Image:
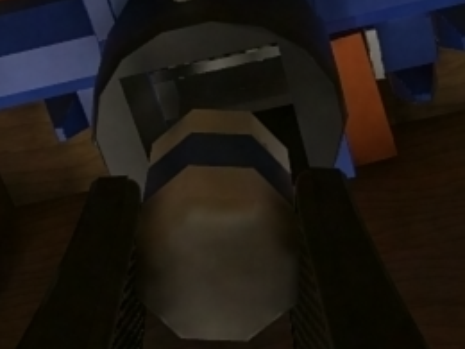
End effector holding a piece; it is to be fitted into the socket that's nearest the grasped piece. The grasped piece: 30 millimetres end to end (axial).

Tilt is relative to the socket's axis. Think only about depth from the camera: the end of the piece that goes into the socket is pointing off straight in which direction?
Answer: Away from the camera
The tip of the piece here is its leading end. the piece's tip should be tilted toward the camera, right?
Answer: yes
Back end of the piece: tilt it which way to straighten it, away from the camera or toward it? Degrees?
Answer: Away from the camera, 8°
